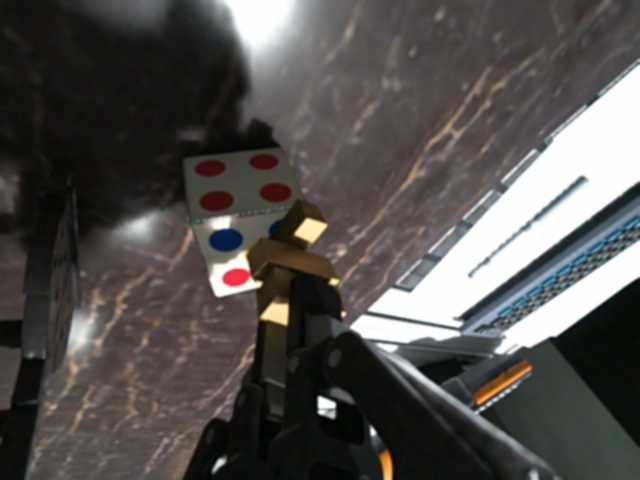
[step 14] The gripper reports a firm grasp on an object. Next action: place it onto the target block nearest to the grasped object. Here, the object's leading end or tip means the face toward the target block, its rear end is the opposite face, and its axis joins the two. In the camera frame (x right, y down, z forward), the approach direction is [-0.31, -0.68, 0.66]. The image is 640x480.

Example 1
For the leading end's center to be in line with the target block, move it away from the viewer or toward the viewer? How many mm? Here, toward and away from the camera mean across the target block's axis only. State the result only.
2.5 mm toward
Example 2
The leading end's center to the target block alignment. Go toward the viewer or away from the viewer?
Toward
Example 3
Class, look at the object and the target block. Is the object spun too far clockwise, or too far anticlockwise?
anticlockwise
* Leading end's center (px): (299, 289)
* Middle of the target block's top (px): (298, 280)
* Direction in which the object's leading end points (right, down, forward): [-0.18, -0.71, 0.68]
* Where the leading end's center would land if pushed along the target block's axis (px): (297, 284)
